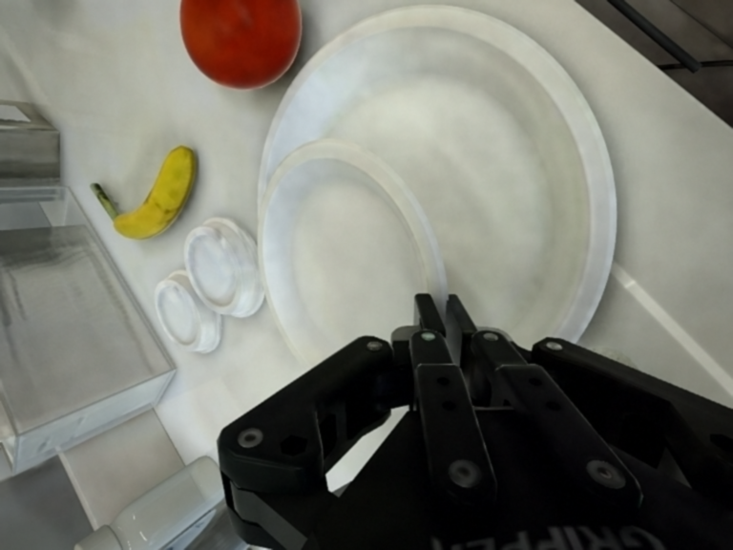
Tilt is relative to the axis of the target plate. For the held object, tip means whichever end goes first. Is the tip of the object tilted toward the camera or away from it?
toward

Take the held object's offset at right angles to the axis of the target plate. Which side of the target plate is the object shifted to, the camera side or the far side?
The far side, 22.6 mm.

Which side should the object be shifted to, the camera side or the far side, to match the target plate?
The camera side, 22.6 mm.

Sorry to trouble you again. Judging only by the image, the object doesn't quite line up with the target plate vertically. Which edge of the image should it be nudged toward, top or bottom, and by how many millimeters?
Top, 18.5 mm

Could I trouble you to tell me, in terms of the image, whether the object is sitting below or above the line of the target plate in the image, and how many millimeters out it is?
Below, 18.5 mm

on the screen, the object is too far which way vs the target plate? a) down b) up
a
